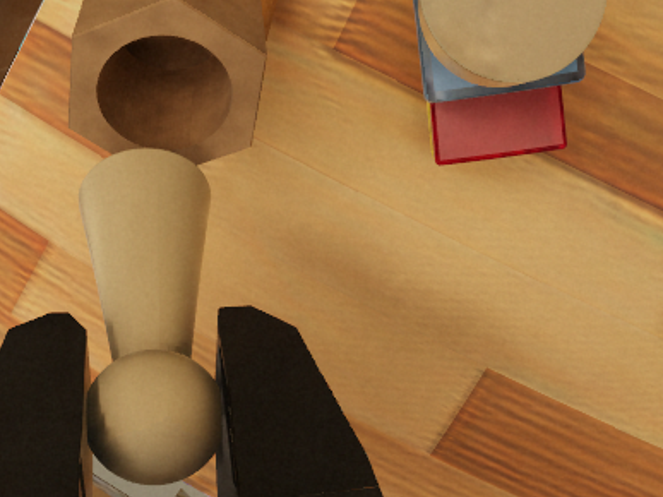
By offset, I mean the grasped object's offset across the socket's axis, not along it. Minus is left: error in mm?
-1.5 mm

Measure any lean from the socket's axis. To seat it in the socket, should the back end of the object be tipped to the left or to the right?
left

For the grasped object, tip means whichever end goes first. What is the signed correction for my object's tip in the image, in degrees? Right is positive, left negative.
6°

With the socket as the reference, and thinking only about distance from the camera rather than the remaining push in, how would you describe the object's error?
Further from the camera than the target

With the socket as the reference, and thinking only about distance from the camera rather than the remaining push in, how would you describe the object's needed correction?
Closer to the camera

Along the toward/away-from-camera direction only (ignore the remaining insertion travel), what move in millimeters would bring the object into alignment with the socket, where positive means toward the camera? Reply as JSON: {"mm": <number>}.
{"mm": 10.9}
